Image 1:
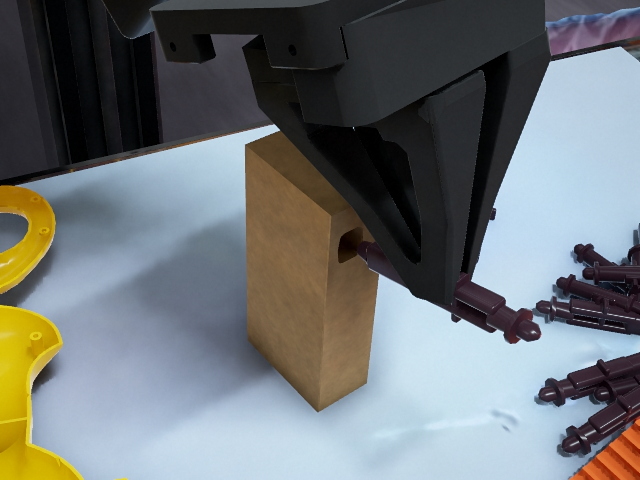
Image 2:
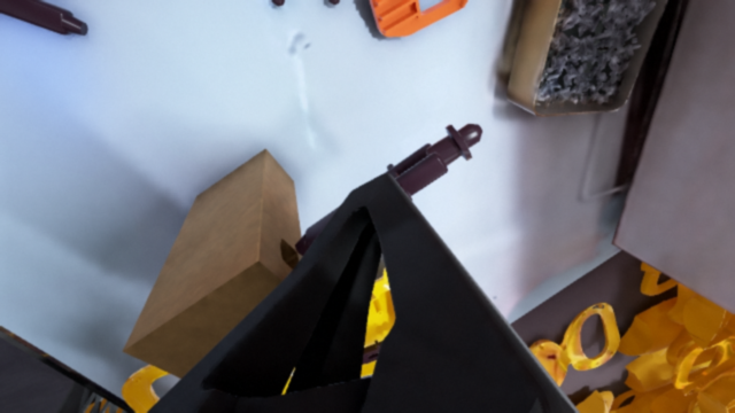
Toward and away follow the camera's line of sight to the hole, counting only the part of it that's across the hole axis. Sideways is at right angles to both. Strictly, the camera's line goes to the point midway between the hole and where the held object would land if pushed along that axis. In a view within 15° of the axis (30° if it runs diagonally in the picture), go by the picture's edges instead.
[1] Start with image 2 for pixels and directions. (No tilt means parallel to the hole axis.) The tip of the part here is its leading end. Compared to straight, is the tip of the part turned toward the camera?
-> No
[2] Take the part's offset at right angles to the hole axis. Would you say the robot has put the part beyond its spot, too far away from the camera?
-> No
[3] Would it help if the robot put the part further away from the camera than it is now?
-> Yes
